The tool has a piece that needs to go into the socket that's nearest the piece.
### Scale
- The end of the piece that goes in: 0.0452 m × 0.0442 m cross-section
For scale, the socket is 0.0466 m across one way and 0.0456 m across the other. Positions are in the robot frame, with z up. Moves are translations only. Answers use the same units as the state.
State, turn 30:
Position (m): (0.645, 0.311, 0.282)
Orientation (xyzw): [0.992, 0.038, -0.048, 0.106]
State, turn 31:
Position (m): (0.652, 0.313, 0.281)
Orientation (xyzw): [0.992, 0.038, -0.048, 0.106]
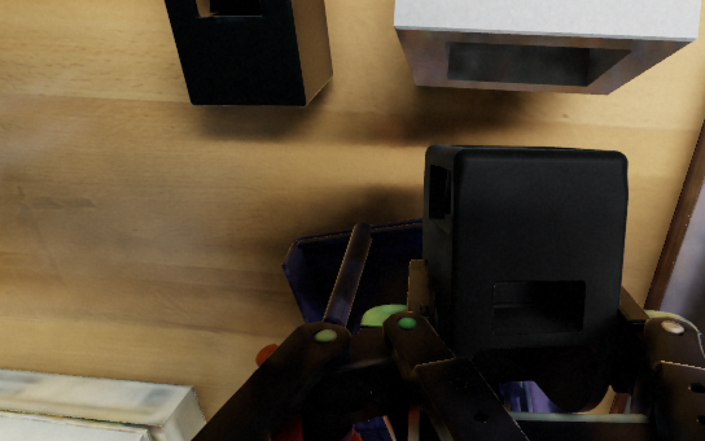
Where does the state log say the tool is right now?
(0.652, 0.313, 0.281)

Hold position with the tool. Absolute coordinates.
(0.652, 0.313, 0.281)

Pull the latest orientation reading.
[0.992, 0.038, -0.048, 0.106]

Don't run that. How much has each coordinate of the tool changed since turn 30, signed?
(0.007, 0.002, -0.001)
